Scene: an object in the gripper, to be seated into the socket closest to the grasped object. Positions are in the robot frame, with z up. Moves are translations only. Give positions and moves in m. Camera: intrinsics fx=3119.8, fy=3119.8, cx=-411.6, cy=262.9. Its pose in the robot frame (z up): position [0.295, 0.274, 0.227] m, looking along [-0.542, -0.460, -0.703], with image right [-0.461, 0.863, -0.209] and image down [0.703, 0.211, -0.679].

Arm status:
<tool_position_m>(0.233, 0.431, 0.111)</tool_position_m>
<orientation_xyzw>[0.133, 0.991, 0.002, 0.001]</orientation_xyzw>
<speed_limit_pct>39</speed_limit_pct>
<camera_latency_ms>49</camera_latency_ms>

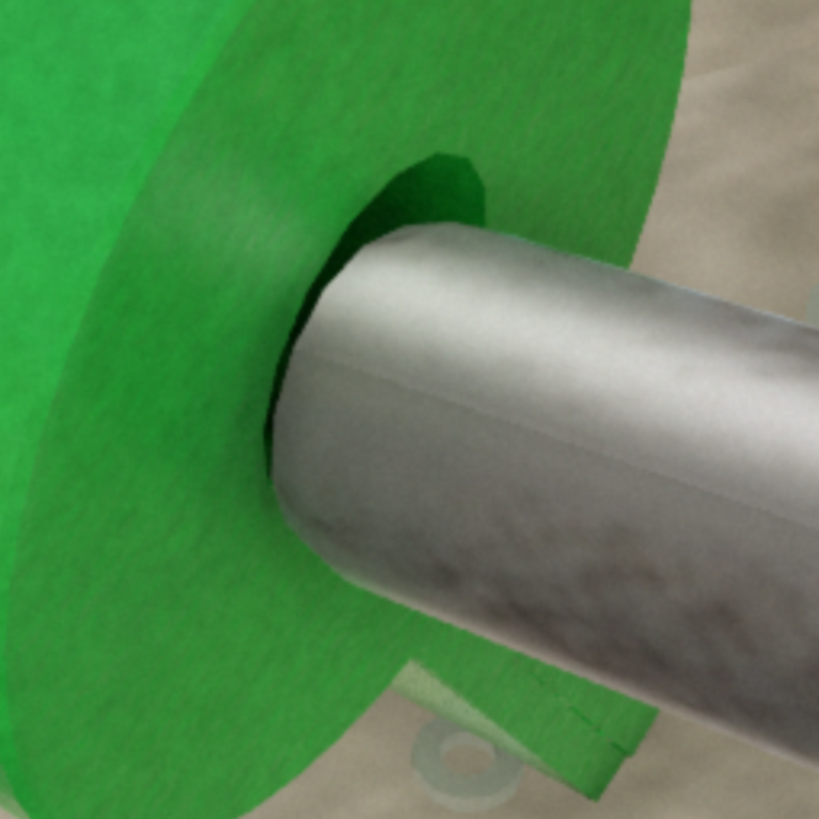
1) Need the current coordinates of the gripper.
(0.233, 0.431, 0.111)

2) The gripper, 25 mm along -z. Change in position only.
(0.000, 0.000, -0.025)
